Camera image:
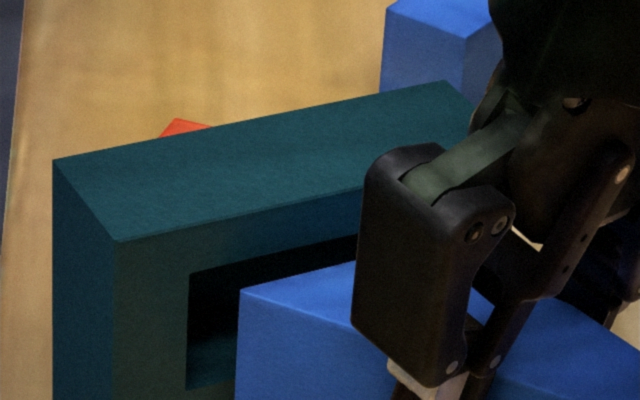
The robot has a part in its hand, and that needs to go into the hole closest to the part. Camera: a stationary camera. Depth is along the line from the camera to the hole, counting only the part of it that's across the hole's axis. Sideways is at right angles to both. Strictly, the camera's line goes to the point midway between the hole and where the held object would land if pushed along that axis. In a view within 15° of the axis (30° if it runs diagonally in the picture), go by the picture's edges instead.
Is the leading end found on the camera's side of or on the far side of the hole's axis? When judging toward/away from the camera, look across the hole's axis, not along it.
Far side
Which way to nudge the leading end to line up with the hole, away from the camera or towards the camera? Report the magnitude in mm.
Towards, 6.4 mm
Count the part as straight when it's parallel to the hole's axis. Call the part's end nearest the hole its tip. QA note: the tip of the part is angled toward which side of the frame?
Left
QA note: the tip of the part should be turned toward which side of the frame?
Right
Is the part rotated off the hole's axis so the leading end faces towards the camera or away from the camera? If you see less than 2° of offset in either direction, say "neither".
neither
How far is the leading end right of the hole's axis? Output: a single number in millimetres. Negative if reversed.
4.7
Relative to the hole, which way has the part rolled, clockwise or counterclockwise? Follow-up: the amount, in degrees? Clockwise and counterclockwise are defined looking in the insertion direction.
Clockwise, 3.4°
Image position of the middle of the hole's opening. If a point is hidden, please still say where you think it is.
(312, 302)
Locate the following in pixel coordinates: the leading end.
(350, 319)
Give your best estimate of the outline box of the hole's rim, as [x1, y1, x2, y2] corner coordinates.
[184, 214, 438, 391]
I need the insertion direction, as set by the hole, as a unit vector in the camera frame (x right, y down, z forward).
[-0.46, -0.50, 0.74]
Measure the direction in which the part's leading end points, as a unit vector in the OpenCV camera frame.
[-0.55, -0.39, 0.74]
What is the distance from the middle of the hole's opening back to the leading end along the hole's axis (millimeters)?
8.2 mm
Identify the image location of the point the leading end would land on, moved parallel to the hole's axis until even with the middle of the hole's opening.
(336, 303)
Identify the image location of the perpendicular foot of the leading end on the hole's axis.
(326, 318)
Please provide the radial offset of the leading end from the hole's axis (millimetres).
7.9 mm
